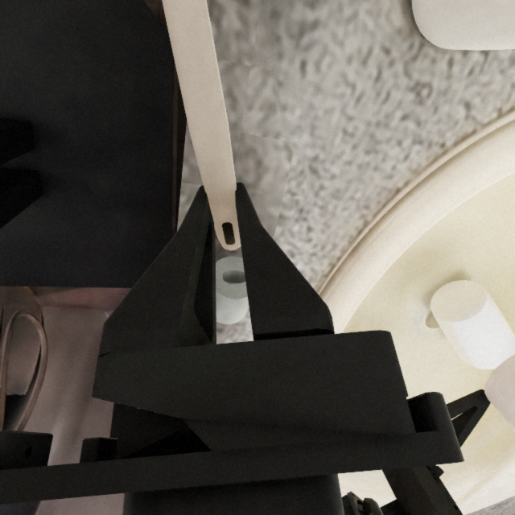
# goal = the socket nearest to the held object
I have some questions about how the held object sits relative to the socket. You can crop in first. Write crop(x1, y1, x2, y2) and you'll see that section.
crop(160, 190, 280, 310)
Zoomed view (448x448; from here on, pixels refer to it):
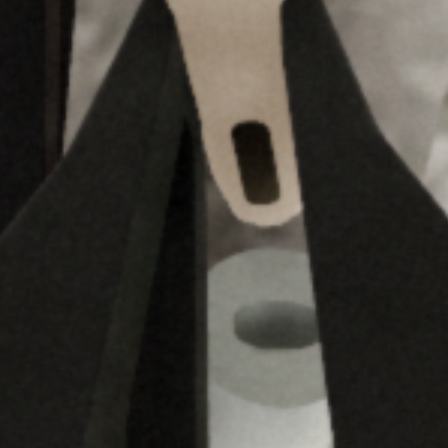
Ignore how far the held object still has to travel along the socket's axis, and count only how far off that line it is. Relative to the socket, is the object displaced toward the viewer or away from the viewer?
Away from the viewer
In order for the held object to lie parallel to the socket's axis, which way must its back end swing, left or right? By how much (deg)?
12.8° right
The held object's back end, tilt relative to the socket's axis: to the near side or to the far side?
Near side
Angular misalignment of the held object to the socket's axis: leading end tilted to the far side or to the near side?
Far side
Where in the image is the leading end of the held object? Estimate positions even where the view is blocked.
x=270, y=216
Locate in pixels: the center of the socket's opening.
x=278, y=325
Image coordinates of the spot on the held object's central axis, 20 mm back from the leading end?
x=253, y=128
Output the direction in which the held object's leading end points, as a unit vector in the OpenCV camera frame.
[0.04, 0.51, 0.86]
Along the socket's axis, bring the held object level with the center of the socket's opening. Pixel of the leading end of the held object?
x=248, y=308
